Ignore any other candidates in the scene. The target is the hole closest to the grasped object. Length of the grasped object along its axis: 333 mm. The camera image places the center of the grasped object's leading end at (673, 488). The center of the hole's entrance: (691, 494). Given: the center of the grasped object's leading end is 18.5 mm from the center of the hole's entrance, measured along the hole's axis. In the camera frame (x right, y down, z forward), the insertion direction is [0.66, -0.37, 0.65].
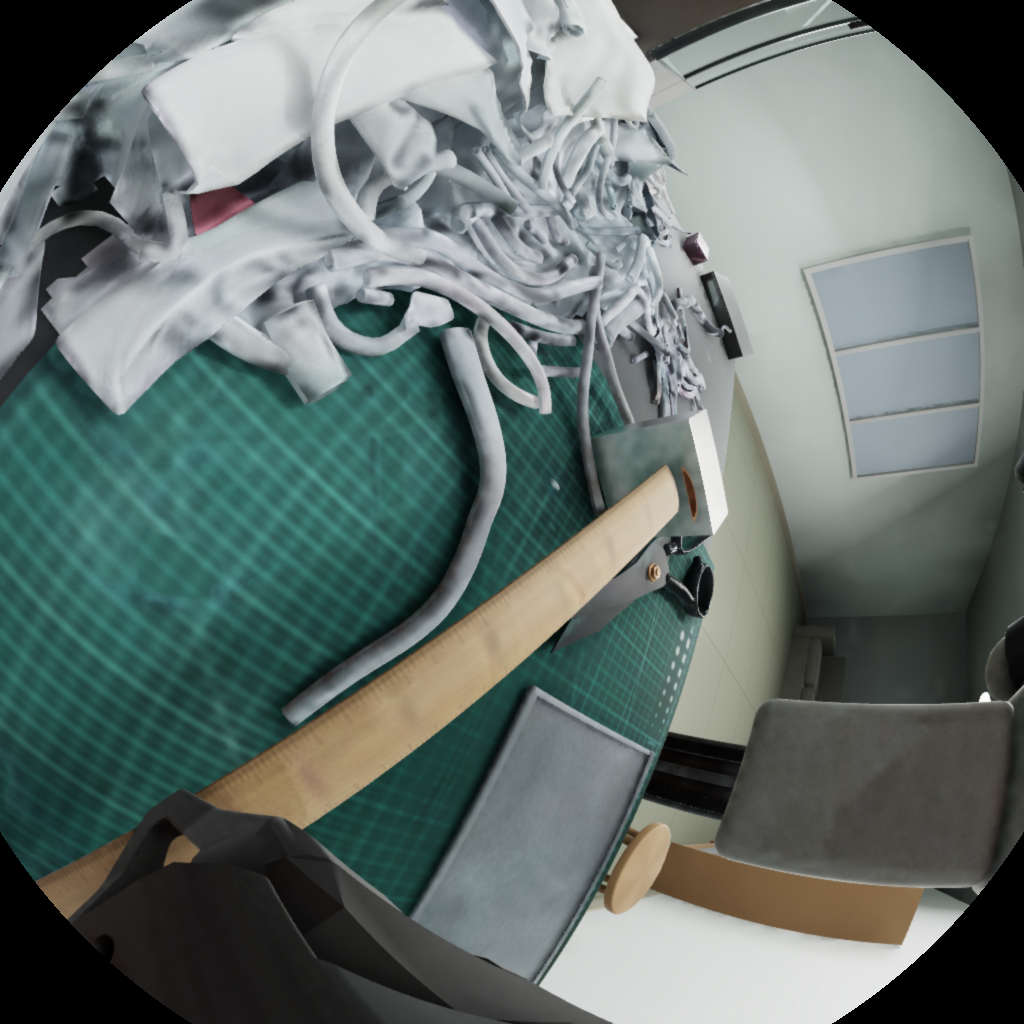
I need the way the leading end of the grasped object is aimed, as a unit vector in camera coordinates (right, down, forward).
[0.68, -0.41, 0.60]
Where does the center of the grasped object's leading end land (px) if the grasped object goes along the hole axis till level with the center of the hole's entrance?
(685, 477)
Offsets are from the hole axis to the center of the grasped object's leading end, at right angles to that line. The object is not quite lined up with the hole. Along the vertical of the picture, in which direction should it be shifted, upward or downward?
Downward
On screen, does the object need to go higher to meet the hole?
No
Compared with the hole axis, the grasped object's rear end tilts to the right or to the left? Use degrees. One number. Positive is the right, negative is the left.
-2
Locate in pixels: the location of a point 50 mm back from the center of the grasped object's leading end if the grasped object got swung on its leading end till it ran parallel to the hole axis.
(631, 526)
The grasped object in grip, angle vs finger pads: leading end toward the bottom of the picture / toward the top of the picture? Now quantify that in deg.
Down, 1 degree
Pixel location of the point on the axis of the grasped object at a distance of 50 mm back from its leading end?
(627, 530)
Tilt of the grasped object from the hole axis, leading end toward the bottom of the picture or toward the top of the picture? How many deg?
Up, 3 degrees
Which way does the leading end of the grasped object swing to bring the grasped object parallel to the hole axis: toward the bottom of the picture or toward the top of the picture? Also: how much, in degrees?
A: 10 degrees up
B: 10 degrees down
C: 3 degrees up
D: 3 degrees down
D
